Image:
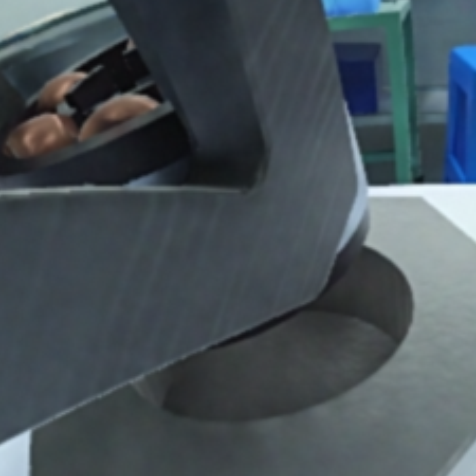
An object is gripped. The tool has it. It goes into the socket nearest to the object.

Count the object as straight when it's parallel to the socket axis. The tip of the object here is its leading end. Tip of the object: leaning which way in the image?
Right

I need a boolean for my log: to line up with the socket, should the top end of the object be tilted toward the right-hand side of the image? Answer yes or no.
yes

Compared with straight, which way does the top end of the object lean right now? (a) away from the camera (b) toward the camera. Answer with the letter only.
b

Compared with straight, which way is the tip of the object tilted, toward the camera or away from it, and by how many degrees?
Away from the camera, 8°

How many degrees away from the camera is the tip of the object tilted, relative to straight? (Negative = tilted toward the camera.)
8°

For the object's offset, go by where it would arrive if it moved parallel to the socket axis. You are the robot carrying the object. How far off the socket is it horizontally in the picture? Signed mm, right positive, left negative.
-2.0 mm

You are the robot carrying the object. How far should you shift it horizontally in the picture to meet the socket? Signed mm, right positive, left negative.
+2.0 mm

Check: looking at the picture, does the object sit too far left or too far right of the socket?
Too far left

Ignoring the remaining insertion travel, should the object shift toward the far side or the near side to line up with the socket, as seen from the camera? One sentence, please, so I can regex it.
It should shift toward the near side.
